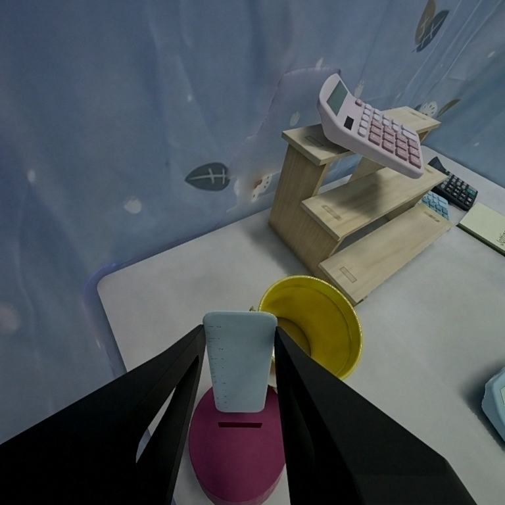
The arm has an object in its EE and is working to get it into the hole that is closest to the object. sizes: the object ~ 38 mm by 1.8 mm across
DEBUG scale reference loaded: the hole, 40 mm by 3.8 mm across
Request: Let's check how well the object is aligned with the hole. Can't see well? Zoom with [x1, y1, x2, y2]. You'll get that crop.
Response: [110, 260, 330, 480]
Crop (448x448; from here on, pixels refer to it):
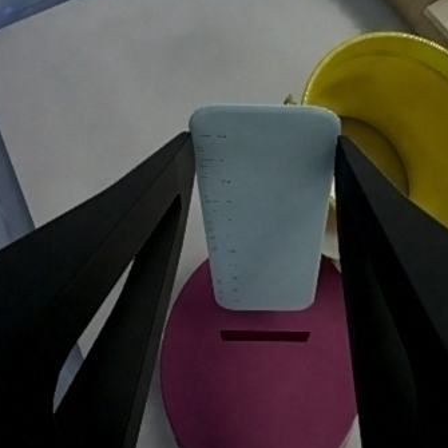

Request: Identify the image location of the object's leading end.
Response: [264, 309]

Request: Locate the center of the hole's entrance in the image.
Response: [264, 336]

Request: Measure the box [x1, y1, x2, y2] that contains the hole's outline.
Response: [218, 330, 309, 342]

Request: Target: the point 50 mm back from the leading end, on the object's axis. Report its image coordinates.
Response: [264, 248]

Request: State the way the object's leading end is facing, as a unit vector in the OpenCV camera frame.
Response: [-0.03, 0.83, 0.56]

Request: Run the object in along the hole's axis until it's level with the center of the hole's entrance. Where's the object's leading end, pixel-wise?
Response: [265, 344]

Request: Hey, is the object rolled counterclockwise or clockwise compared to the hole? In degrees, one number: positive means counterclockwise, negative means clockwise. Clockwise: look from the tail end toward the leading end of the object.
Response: 1

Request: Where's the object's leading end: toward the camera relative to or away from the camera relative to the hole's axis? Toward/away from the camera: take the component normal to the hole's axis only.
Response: Toward

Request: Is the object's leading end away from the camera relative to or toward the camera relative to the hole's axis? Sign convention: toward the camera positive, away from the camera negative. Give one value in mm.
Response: 3

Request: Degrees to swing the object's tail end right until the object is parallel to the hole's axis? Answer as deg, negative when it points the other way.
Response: -1

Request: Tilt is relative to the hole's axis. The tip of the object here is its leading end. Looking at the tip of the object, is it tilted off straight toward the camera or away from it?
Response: Away

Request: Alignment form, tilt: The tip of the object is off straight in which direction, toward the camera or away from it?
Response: The tip is off straight by 3° away from the camera.
